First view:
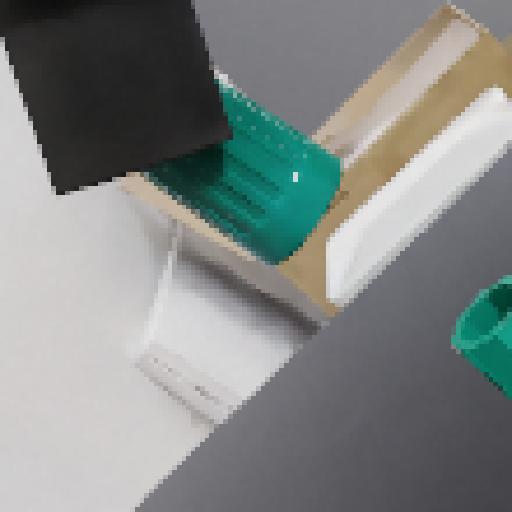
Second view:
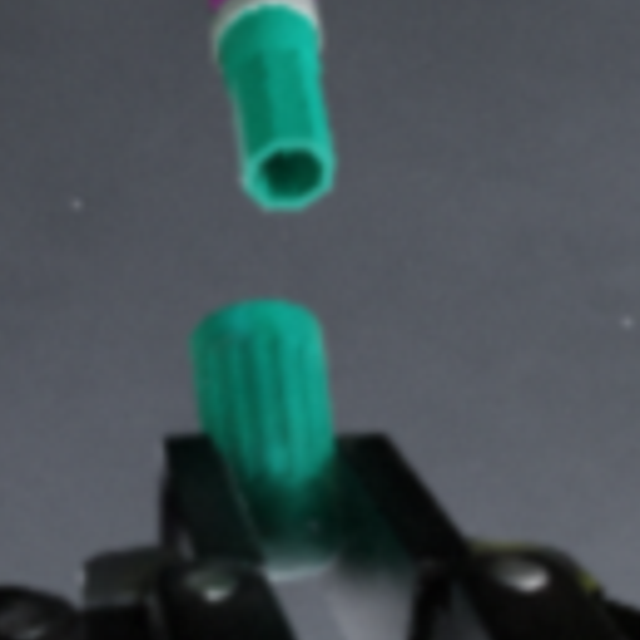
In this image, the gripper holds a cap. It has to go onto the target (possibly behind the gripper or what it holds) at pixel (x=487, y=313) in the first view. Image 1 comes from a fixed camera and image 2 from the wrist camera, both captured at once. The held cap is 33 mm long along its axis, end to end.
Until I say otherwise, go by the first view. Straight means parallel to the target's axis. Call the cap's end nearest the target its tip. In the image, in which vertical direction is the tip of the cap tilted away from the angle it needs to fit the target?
Up

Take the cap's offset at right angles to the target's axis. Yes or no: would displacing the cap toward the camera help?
Yes

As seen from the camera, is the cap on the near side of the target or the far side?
far

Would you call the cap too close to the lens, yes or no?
No

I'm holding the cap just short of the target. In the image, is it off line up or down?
down

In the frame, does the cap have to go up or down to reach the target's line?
It has to go up in the frame.

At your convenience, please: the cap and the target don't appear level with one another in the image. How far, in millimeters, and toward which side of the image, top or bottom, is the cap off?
Toward the bottom, 6.8 mm
